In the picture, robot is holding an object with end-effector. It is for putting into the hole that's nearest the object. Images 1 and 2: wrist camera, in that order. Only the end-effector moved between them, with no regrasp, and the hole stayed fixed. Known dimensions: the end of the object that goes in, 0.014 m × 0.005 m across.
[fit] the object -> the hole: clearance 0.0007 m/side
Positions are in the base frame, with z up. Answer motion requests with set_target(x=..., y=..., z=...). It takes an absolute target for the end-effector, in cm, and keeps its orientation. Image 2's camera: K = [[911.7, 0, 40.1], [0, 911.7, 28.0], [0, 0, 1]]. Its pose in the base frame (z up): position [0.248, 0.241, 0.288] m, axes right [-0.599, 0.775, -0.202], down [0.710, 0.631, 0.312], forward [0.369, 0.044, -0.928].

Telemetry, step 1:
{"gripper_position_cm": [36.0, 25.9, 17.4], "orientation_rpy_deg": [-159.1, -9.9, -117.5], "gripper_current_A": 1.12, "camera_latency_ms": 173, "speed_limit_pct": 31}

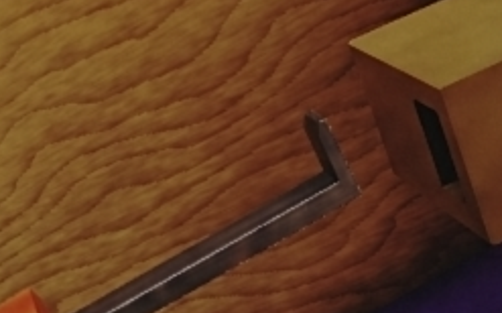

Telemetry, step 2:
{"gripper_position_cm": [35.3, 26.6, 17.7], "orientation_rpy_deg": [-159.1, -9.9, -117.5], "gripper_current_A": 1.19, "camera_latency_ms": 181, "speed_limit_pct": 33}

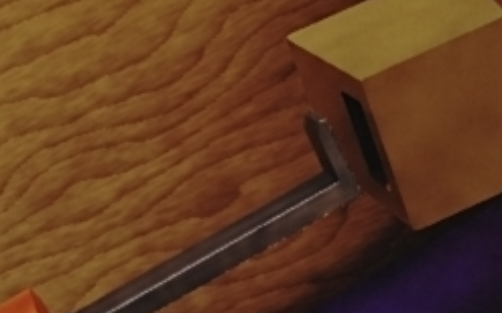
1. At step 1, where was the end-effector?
[36.0, 25.9, 17.4]
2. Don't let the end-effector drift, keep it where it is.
set_target(x=35.3, y=26.6, z=17.7)
